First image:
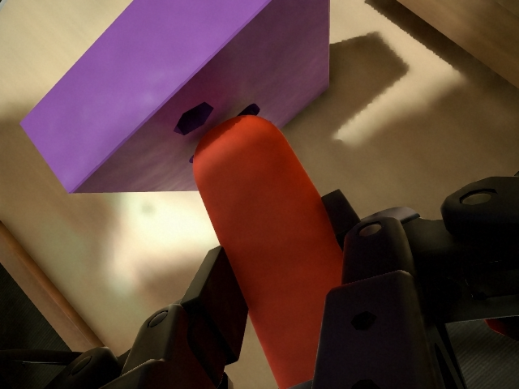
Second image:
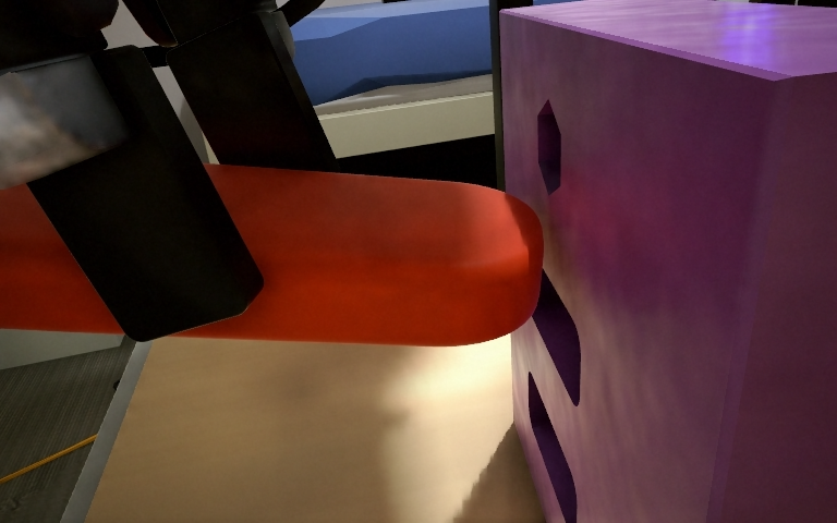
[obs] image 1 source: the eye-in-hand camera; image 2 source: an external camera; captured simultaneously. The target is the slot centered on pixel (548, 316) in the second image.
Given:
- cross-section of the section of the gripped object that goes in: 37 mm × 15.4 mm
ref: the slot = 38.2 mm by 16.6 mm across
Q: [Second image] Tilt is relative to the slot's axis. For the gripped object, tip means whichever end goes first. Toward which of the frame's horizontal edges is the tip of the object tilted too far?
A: Toward the bottom edge
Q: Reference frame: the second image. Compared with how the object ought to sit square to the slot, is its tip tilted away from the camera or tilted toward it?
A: Toward it
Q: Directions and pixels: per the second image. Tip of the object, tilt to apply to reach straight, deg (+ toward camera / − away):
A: -6°
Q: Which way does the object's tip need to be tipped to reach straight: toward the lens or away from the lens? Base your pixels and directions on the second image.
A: Away from the lens, by 6°.
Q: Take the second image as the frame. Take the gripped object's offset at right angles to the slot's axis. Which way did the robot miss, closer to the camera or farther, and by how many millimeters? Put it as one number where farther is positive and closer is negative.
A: -10.1 mm
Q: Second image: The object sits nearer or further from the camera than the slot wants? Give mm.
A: Nearer, 10.1 mm.
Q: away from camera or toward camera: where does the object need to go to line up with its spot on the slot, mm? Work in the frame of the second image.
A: away from camera, 10.1 mm
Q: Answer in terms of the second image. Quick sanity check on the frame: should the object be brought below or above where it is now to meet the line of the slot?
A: Below
